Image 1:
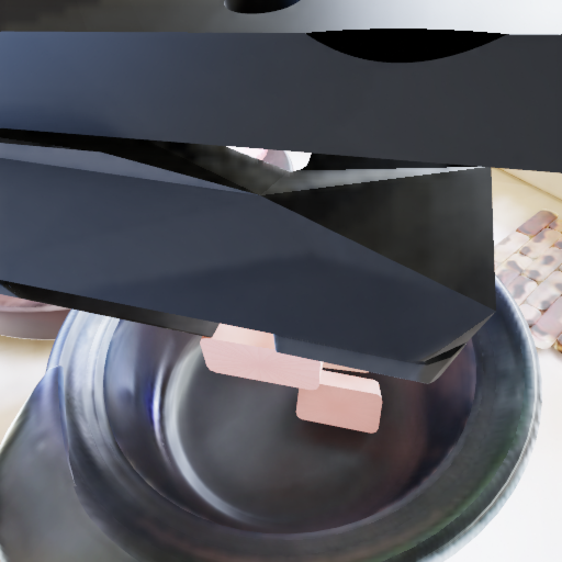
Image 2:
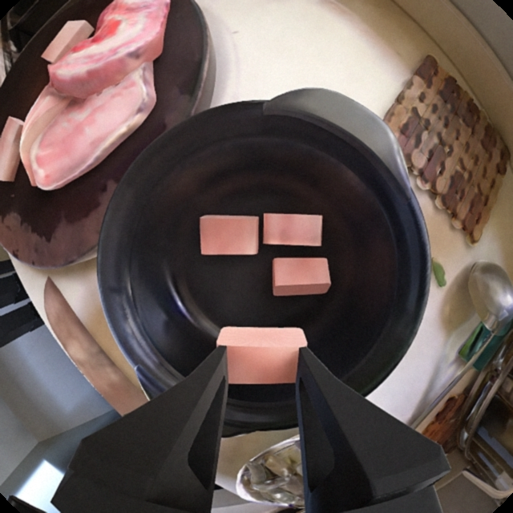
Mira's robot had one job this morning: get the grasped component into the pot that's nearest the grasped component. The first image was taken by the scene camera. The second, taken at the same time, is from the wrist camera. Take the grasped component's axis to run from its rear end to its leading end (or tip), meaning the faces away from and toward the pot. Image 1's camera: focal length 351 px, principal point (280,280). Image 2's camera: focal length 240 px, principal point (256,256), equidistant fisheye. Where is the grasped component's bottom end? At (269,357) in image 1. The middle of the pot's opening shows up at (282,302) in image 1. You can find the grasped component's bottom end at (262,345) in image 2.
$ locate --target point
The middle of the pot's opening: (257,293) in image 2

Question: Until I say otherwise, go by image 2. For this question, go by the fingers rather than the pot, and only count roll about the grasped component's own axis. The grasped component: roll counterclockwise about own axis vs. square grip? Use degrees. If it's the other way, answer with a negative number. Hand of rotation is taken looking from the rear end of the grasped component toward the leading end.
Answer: 1
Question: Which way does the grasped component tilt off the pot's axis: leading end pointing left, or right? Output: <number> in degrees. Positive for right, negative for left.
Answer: 0
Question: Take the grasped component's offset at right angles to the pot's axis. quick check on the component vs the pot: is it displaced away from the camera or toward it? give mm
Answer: away from the camera, 27 mm
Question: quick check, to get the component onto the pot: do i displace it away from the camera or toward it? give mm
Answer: toward the camera, 27 mm
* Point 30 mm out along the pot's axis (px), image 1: (278,246)
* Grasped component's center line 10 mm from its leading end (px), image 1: (267,340)
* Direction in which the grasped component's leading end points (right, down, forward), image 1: [0.03, 0.74, 0.68]
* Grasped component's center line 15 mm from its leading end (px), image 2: (261,361)
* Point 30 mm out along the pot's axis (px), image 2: (254,319)
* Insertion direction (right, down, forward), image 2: [0.04, -0.16, 0.99]
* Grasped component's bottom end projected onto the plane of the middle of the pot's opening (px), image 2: (262,344)
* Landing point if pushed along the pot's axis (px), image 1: (269,358)
